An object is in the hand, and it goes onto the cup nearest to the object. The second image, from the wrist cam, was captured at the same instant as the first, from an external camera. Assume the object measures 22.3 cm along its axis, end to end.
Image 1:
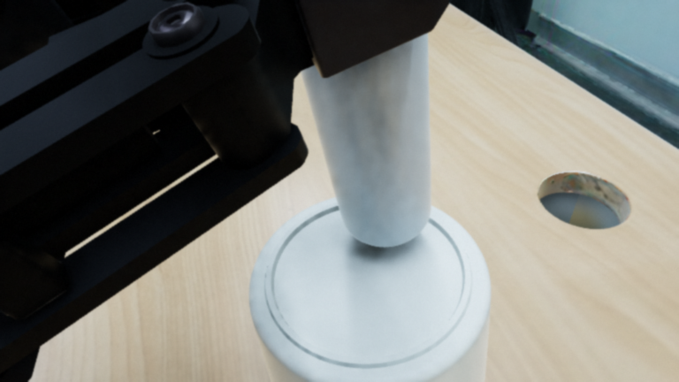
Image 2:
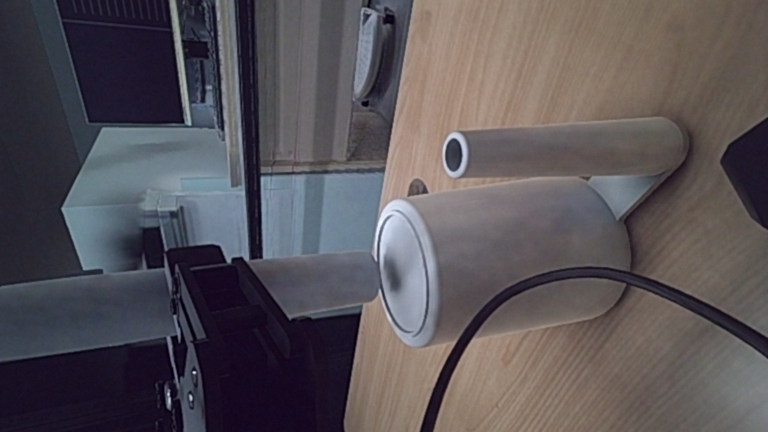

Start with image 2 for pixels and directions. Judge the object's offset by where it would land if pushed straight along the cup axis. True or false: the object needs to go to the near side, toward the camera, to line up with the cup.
True
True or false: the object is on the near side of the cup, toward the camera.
False
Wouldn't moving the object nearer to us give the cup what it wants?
Yes
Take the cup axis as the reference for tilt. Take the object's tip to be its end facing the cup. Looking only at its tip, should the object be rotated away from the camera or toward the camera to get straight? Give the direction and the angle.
Toward the camera, 10°
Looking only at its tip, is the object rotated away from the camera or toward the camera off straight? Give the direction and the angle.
Away from the camera, 10°
